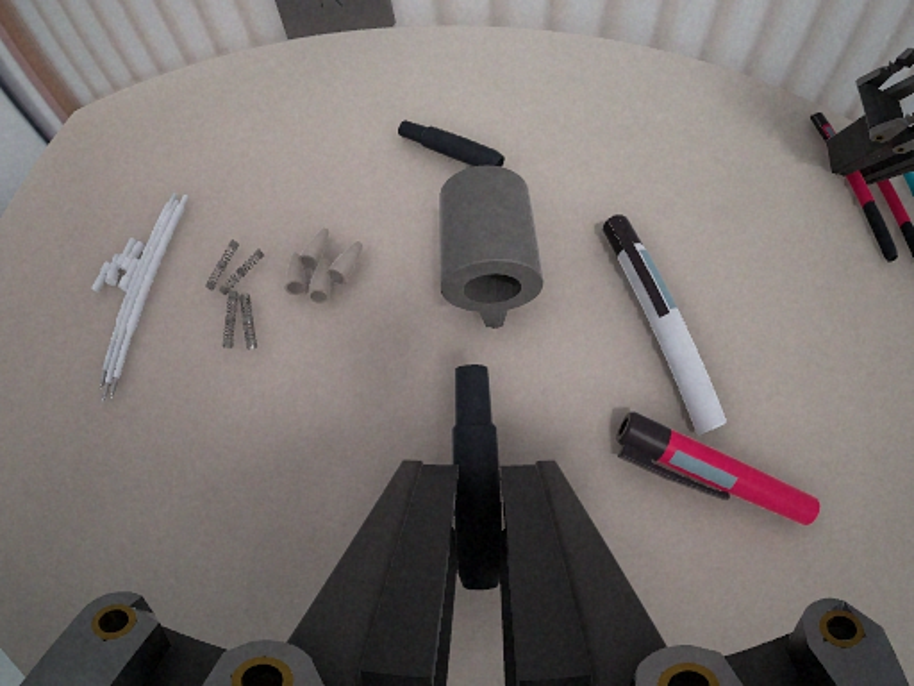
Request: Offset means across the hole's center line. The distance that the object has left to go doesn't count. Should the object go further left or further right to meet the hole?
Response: right
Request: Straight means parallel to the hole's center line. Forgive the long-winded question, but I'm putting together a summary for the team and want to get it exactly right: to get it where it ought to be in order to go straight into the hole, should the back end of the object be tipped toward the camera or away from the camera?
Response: Toward
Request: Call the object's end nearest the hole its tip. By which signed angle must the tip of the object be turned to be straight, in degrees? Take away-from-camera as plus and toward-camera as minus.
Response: +3°
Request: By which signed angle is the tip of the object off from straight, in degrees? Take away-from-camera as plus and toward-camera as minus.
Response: -3°
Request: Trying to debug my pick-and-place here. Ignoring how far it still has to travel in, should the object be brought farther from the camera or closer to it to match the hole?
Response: Farther
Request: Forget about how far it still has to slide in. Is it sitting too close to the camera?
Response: Yes
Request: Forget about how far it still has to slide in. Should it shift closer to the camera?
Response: No
